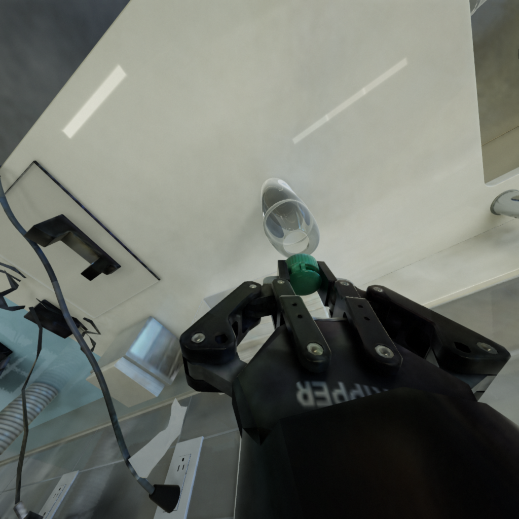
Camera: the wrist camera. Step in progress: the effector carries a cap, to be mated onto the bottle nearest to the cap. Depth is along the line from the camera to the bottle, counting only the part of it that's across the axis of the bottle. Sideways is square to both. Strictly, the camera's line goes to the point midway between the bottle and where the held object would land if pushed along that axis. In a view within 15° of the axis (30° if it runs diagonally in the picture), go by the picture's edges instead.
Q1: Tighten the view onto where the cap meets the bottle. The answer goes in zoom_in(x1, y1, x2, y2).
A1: zoom_in(250, 220, 350, 320)
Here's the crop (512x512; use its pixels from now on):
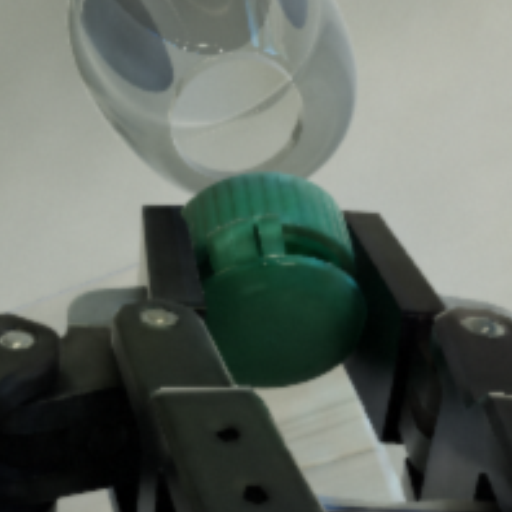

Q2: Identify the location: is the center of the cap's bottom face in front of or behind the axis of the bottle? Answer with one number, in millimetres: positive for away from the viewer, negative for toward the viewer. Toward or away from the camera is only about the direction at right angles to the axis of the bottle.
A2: 15.1

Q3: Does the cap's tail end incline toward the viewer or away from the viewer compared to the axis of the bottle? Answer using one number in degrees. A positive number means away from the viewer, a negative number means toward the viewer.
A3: 10
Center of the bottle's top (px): [233, 112]
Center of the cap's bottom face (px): [255, 240]
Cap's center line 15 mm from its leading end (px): [268, 303]
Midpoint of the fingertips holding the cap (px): [250, 261]
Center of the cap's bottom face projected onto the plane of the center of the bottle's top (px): [239, 188]
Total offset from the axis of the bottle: 15.5 mm
